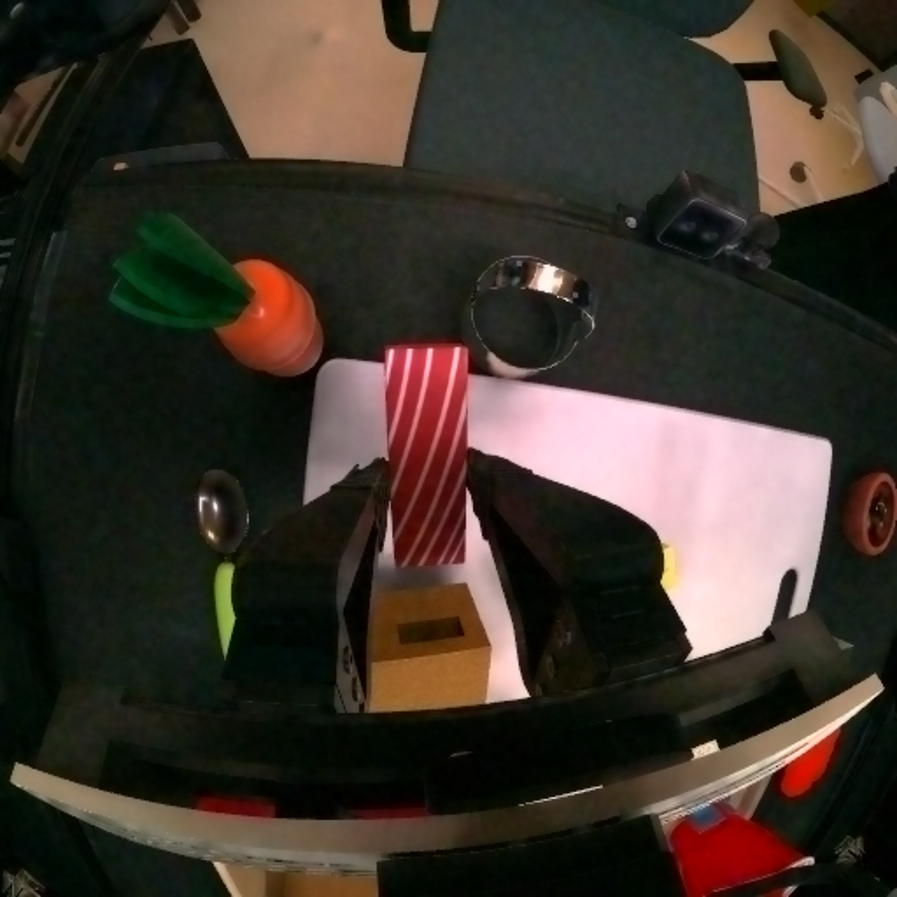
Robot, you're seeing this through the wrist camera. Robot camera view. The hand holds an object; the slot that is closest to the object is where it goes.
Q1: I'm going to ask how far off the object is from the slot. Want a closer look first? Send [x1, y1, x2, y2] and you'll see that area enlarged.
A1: [250, 310, 670, 730]
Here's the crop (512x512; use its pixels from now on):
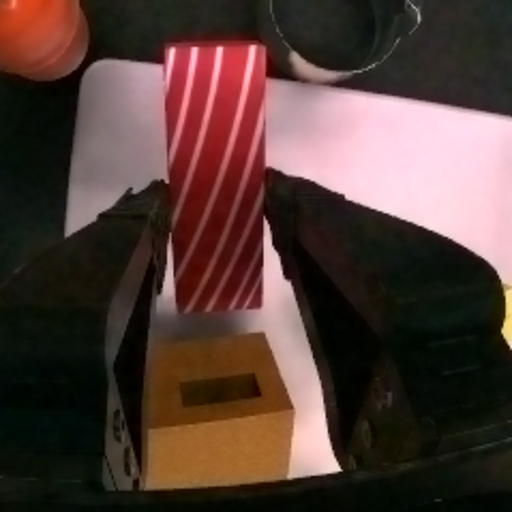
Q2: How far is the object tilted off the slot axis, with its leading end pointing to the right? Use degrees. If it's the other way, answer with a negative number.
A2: 0
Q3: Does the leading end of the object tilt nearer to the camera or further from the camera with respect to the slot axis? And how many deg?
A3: 2 degrees nearer
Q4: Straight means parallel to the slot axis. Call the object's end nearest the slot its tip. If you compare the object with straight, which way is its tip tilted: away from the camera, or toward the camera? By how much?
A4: Toward the camera, 2 degrees
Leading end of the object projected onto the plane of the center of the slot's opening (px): [220, 389]
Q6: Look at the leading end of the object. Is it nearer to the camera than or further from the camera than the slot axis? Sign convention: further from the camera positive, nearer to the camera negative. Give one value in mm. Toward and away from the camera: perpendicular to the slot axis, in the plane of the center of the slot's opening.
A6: 0.4
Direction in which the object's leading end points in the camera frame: [0.00, 0.94, 0.35]
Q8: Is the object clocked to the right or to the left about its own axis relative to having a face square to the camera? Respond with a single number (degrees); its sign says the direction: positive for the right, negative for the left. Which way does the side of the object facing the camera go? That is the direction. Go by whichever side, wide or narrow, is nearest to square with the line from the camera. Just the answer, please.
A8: 6
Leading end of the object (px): [218, 302]
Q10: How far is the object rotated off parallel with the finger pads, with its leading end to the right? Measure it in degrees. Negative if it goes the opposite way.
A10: 0
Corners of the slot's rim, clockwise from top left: [178, 382], [254, 372], [262, 396], [182, 407]
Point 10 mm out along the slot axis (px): [219, 369]
